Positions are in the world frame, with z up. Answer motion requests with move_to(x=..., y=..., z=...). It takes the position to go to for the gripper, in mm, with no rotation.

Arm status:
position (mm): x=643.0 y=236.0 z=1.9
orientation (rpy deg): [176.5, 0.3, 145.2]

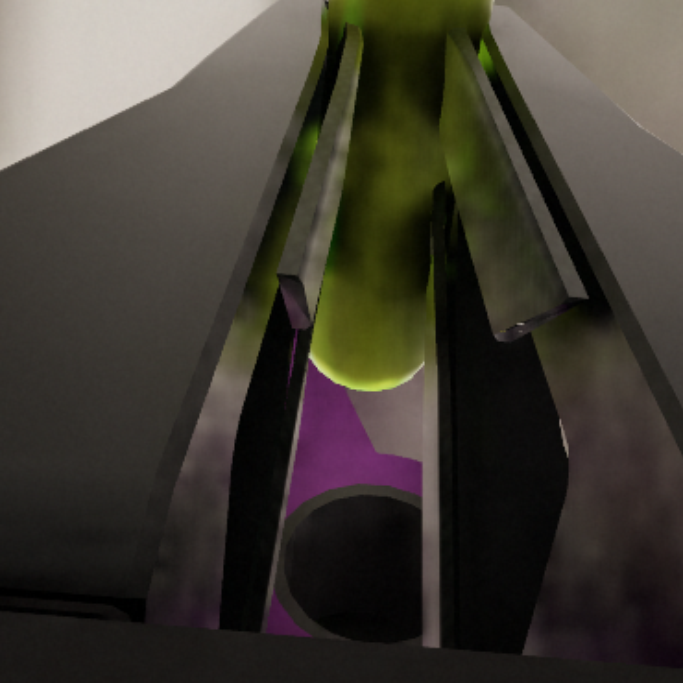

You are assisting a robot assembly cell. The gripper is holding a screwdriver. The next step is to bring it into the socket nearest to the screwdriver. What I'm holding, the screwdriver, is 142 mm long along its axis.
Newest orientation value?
[176.5, 0.3, 145.2]
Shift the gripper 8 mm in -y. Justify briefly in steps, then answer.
Now at x=643.0 y=236.0 z=1.9
Move by x=0.0 y=-8.0 z=0.0
x: 643.0 + 0.0 = 643.0
y: 236.0 - 8.0 = 228.0
z: 1.9 + 0.0 = 1.9
=> move_to(x=643.0, y=228.0, z=1.9)
